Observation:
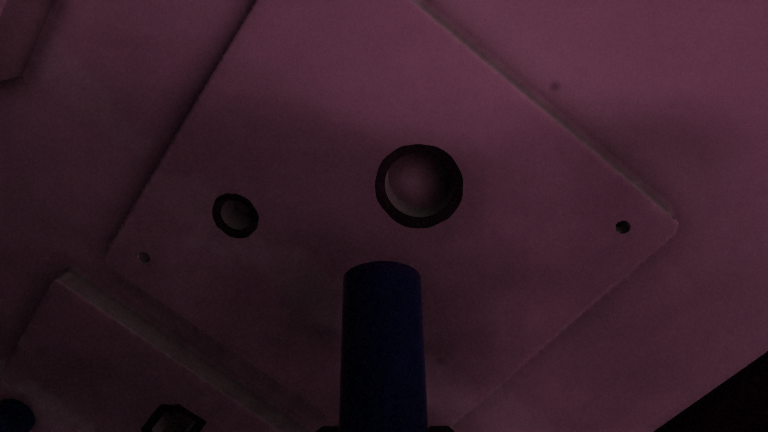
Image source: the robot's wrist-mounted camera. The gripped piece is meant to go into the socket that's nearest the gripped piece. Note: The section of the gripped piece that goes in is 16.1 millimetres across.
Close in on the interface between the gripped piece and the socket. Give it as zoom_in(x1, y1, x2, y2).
zoom_in(160, 42, 550, 432)
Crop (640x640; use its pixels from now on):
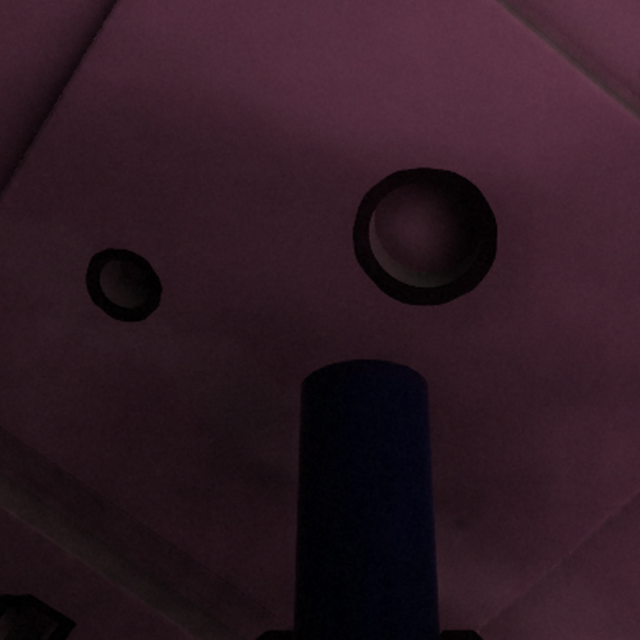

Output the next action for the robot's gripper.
Tilt the gripped piece's rear end 15 degrees left and 35 degrees towards the camera, pivoting on its leading end. Move the gripped piece 3 mm right and 10 mm towards the camera. Then push it straight in.

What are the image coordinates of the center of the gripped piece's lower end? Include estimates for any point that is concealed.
(364, 385)

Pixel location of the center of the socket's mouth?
(424, 237)

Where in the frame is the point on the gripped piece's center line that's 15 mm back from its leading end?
(365, 502)

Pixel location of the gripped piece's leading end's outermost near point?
(383, 358)

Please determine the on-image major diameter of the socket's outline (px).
114

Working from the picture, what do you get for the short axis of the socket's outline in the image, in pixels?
106

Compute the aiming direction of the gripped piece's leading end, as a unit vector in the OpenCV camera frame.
[-0.01, -0.86, 0.51]

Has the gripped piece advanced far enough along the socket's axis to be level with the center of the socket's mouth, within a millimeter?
No

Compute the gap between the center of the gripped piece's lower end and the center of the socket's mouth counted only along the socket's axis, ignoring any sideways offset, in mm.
29

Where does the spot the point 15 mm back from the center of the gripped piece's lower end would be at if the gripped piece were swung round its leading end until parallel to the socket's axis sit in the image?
(345, 450)

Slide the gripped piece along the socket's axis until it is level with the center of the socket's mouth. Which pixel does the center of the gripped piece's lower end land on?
(391, 293)
